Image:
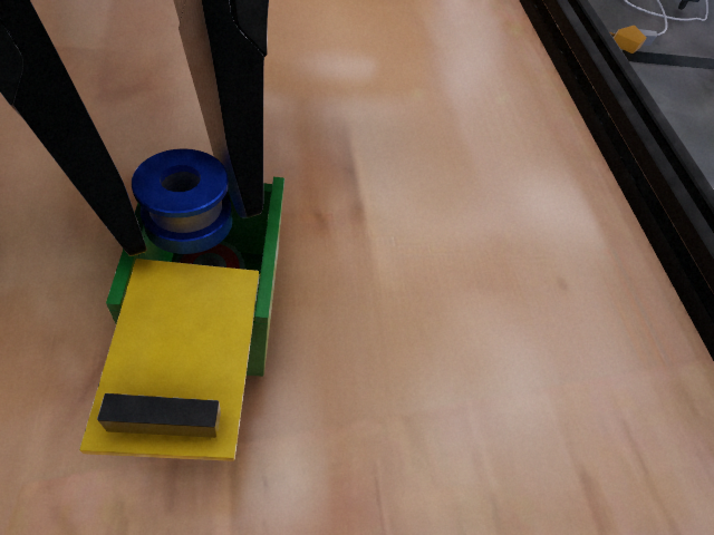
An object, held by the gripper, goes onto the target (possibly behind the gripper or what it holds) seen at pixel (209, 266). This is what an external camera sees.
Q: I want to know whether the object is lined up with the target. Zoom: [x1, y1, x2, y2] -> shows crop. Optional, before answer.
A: [80, 140, 280, 340]
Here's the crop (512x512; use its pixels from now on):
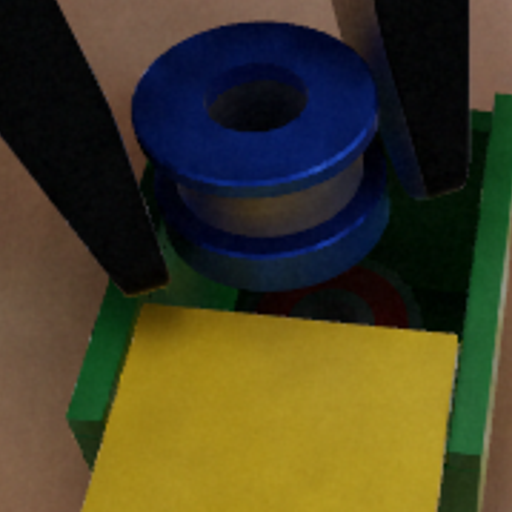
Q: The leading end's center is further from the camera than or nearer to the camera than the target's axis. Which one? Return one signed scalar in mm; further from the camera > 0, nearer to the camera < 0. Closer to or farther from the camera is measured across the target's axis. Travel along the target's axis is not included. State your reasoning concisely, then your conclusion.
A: Leading end at (279, 209), target at (331, 323)
Gap along the axis ≈ 21.1 mm
Pushed straight on, it lands at (297, 331)
Its miss has a component of 4.6 px nearer to the camera
Scale that way ≈ 7.89 px/mm
Offset = 4.6 / 7.89 = 0.6 mm
Answer: -0.6
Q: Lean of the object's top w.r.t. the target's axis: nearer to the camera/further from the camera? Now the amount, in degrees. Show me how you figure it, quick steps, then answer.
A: If it were straight, the object would be seen about 38° from end-on
It's seen about 43° from end-on
Its top leans 43 - 38 = 5° further from the camera, so its leading end points nearer to the camera
Answer: 5 degrees further
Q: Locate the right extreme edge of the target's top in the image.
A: (422, 312)
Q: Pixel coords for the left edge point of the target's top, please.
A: (237, 334)
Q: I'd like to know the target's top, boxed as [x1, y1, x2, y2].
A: [236, 252, 423, 399]
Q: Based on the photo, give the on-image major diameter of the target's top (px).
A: 186
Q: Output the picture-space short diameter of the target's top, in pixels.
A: 147
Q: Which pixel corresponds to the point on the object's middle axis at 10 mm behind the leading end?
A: (263, 131)
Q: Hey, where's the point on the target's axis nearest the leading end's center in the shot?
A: (318, 200)
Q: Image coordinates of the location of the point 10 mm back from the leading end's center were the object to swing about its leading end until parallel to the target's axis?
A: (269, 137)
